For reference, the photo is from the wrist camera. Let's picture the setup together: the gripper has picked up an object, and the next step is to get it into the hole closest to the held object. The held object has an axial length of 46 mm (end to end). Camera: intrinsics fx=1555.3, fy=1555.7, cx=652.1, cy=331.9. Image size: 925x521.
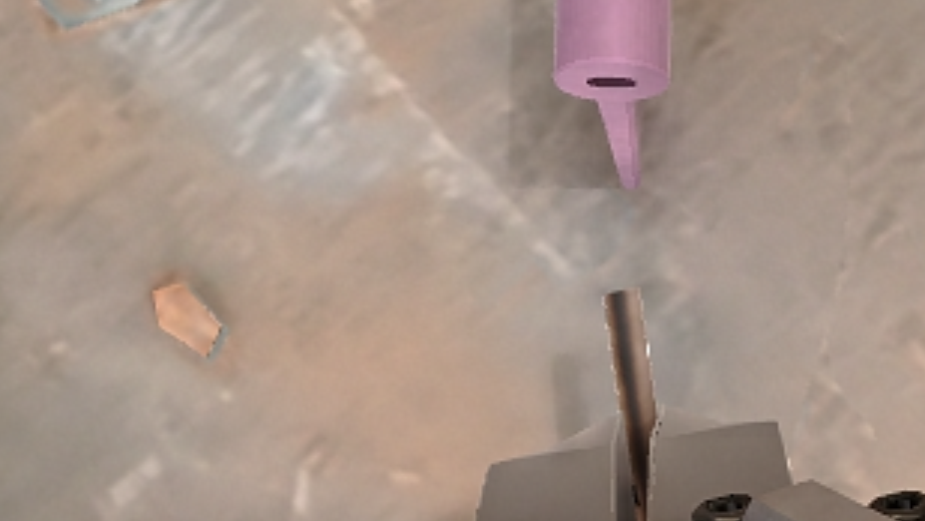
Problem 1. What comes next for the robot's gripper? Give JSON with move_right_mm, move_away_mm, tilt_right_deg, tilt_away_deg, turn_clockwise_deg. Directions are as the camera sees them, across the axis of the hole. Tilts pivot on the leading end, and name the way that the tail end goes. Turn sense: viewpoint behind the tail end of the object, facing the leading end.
{"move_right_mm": -1.7, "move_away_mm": 0.0, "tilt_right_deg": -10, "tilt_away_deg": 2, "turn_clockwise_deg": 0}
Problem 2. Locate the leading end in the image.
(620, 291)
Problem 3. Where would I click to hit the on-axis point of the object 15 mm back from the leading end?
(640, 412)
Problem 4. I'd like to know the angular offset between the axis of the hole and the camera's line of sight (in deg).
71
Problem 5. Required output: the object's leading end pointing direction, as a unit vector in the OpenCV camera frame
[-0.16, -0.97, 0.20]
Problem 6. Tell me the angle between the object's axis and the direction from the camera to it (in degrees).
77
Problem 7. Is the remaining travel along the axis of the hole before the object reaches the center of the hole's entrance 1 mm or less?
No
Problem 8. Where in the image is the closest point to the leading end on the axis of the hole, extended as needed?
(606, 290)
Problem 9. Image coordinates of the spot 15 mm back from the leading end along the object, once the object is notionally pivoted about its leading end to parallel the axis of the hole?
(618, 414)
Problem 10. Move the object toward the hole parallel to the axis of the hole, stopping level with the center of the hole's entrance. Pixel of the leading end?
(625, 83)
